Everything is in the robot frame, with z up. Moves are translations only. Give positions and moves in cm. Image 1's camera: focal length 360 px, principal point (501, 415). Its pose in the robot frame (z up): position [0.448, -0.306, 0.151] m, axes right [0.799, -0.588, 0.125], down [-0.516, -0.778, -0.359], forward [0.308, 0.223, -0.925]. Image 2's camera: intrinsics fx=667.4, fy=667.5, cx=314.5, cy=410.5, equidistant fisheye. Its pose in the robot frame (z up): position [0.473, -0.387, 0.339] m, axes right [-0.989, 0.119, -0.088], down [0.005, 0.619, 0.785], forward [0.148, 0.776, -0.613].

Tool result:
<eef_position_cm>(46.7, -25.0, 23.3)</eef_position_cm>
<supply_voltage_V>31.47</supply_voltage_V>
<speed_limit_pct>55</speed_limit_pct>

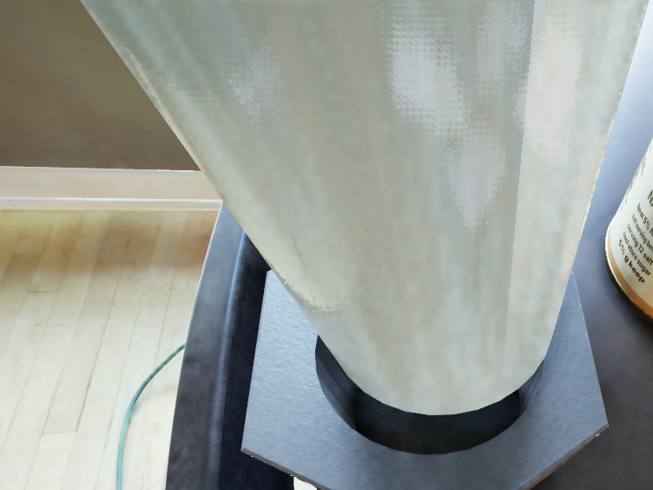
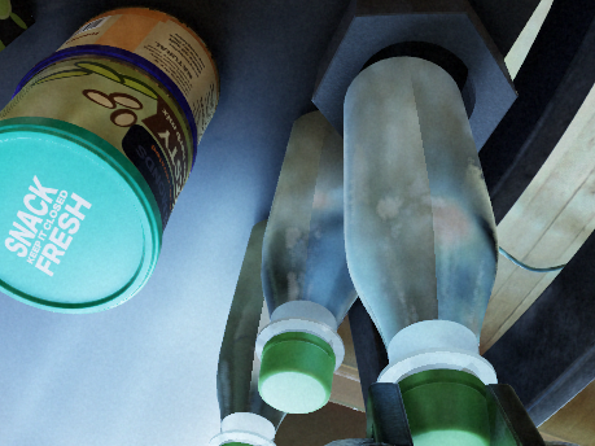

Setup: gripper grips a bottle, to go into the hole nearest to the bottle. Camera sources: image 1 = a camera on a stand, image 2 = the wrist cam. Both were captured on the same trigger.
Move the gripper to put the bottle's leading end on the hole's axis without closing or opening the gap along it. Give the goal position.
(46.2, -25.4, 23.3)
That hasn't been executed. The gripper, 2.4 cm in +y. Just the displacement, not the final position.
(0.0, 2.4, 0.0)
